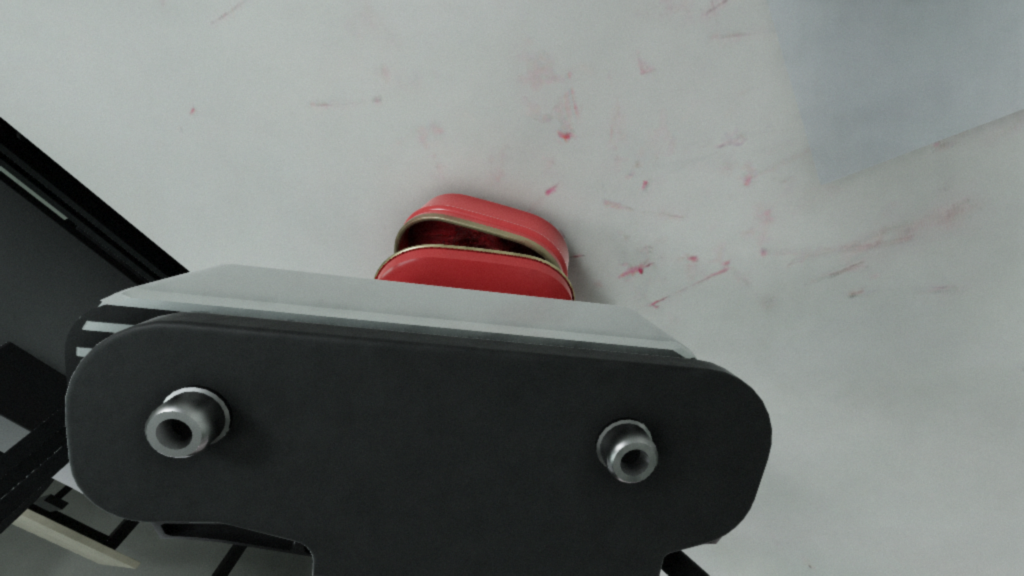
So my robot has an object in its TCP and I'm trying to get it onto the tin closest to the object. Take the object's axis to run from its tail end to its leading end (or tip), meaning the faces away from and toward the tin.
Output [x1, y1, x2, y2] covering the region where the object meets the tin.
[320, 100, 770, 550]
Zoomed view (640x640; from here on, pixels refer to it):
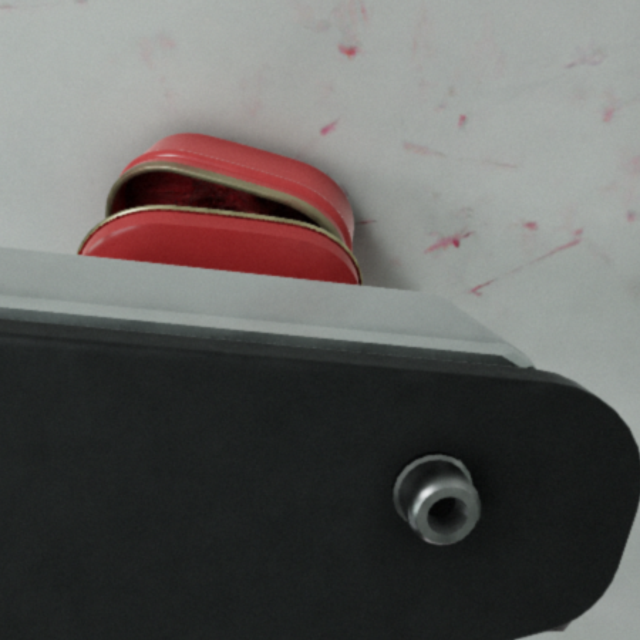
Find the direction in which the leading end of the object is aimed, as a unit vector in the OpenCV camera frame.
[-0.03, -0.63, 0.78]
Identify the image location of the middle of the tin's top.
(211, 331)
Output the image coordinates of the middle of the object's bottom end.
(209, 374)
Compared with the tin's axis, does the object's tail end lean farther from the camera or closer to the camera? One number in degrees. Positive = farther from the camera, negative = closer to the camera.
-6.8
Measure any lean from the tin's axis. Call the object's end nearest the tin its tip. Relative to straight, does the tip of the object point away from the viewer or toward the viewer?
away
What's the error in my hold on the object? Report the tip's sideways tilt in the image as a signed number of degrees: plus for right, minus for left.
-14.6°
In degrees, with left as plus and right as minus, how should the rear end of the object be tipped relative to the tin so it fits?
+14.6°
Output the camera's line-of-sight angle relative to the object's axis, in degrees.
49.1
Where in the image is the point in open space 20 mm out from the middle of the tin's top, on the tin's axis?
(191, 372)
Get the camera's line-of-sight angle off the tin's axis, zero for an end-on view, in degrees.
50.2
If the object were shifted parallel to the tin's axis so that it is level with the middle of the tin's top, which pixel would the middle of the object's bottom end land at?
(226, 335)
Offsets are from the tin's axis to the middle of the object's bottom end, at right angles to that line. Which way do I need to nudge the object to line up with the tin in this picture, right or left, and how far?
Left, 6 mm
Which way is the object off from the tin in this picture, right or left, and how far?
Right, 6 mm
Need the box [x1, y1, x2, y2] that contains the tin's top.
[104, 168, 345, 443]
